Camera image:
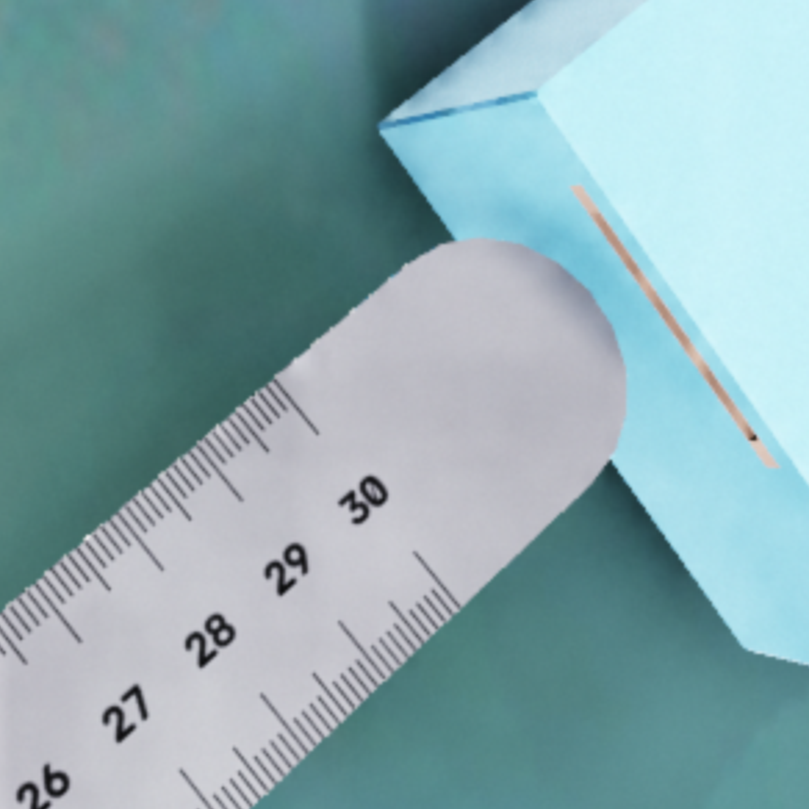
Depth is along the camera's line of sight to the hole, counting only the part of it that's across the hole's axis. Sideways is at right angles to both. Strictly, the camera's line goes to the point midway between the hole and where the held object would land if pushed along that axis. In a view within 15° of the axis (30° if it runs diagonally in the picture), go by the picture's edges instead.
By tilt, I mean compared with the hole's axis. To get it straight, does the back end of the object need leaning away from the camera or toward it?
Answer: Away from the camera
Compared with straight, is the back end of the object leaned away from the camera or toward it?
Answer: Toward the camera
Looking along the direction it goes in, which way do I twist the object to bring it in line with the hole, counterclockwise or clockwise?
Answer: Twist it 11° clockwise.
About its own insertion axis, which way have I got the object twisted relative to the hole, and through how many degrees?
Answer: Counterclockwise, through 11 degrees.
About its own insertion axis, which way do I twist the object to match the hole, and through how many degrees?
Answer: Clockwise, through 11 degrees.
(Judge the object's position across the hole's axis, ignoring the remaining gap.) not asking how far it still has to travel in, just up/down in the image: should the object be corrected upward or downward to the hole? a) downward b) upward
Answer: a
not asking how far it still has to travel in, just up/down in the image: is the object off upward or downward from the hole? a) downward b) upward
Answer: b
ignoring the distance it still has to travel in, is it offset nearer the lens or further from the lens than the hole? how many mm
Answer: further from the lens, 2.0 mm
